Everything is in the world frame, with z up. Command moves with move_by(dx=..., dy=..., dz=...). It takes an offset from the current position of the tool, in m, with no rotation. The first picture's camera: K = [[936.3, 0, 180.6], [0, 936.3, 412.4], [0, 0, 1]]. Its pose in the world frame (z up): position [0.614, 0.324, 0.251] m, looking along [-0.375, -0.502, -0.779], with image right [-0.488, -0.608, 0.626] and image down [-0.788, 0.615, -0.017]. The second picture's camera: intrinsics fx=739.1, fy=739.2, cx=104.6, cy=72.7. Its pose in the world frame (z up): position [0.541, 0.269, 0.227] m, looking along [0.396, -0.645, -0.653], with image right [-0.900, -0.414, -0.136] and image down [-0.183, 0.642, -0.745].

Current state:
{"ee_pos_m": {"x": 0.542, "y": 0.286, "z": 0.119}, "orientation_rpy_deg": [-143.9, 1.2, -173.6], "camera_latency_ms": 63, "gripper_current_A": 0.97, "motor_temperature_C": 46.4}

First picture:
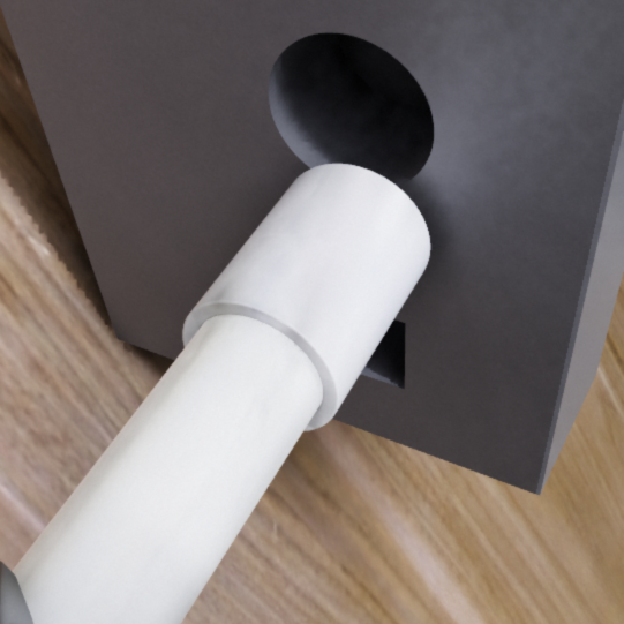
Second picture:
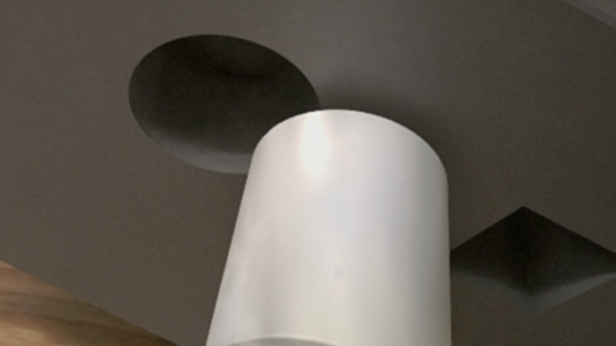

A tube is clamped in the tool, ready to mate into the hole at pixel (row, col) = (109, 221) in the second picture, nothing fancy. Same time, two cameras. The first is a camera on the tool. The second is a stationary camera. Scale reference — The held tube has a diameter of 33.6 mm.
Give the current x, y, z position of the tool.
{"x": 0.542, "y": 0.286, "z": 0.119}

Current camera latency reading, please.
63 ms

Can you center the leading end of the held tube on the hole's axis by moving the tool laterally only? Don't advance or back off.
move_by(dx=0.023, dy=0.004, dz=0.010)
